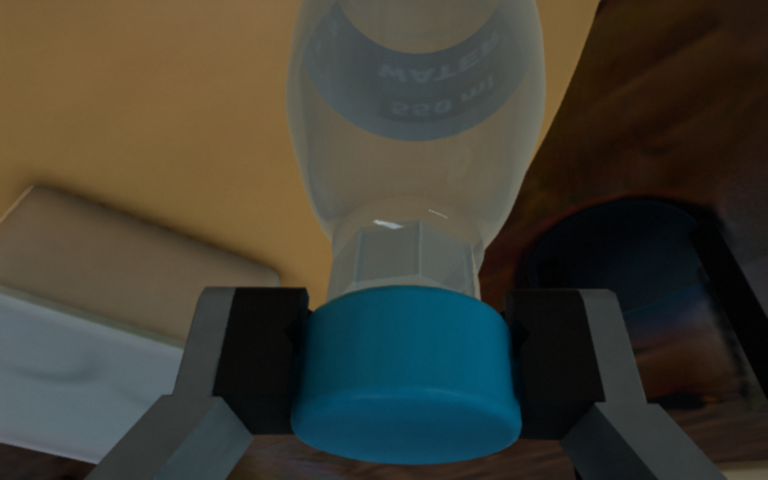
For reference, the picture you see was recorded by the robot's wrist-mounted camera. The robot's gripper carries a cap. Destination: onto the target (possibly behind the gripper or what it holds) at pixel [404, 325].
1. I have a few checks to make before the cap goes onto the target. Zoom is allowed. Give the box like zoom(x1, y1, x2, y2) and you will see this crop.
zoom(250, 130, 600, 480)
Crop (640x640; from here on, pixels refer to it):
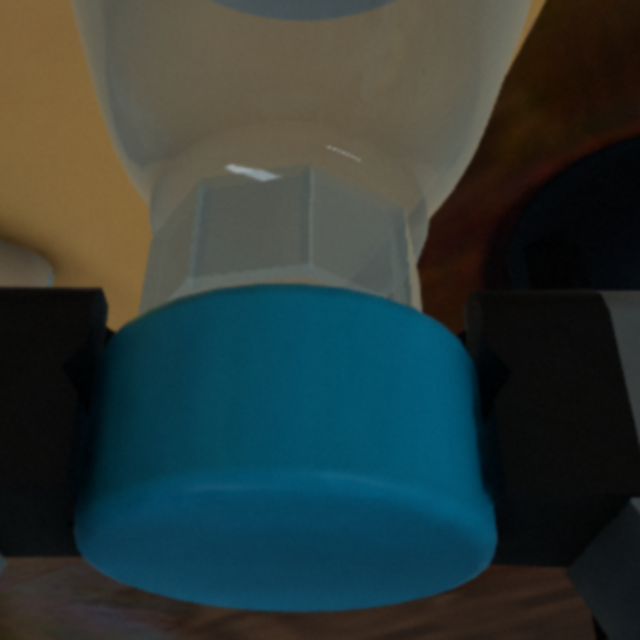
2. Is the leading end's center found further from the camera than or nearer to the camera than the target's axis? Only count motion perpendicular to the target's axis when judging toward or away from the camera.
nearer
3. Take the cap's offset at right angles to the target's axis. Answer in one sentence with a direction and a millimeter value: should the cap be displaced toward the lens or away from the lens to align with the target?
It should be displaced 2.2 mm away from the lens.
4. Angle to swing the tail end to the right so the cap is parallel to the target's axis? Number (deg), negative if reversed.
-1
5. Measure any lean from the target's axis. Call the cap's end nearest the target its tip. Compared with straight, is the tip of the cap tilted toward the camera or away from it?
The tip is tilted 7° toward the camera.
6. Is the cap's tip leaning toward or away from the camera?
It's leaning toward the camera.
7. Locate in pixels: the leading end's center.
(284, 376)
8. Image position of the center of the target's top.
(281, 357)
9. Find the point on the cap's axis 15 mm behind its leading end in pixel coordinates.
(283, 562)
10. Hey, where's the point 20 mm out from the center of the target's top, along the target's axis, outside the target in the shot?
(273, 588)
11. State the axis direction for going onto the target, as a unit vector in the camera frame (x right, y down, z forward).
[0.06, -0.72, 0.69]
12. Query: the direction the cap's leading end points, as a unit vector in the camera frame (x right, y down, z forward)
[0.03, -0.80, 0.60]
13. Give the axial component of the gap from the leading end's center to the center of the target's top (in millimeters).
3.4 mm
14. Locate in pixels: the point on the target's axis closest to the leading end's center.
(280, 391)
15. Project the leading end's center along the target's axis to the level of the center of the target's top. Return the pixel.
(285, 342)
